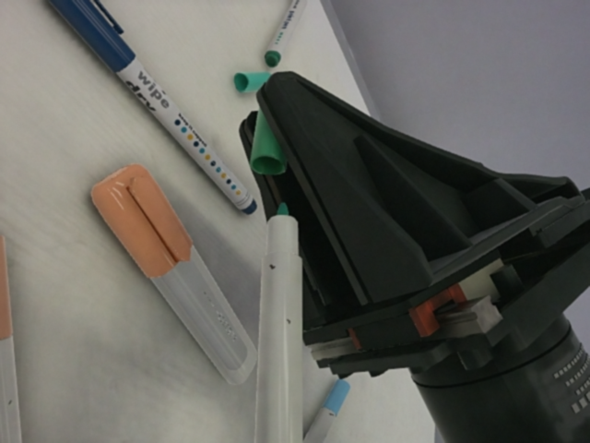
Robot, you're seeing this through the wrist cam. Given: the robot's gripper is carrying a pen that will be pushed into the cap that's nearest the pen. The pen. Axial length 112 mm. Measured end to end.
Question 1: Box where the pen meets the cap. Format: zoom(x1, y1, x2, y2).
zoom(140, 100, 370, 330)
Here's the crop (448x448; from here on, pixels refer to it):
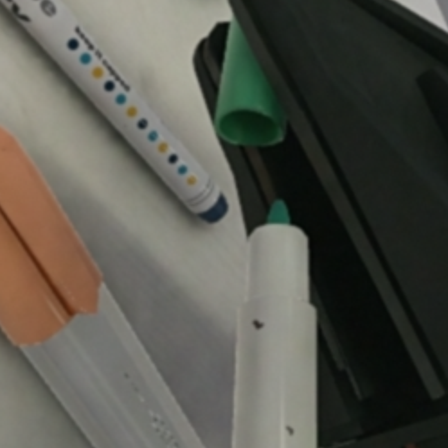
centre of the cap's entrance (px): (248, 128)
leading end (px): (278, 200)
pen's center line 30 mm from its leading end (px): (275, 383)
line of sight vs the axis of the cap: 55°
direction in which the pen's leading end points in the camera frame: [0.00, -0.91, 0.41]
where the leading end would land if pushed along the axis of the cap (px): (285, 138)
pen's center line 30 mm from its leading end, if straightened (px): (259, 380)
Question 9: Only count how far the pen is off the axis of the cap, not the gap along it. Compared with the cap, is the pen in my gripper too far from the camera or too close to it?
It's too far from the camera.
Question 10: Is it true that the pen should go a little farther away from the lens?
No
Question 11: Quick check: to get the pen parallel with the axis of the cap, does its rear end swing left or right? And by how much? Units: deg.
left, 5°
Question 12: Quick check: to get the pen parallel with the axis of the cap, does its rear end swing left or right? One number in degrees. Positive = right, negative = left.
-5
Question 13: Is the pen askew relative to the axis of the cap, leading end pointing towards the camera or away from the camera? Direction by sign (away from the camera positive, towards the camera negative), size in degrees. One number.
-3
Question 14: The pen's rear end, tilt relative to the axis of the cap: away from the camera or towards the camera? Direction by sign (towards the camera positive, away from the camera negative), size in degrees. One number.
-3
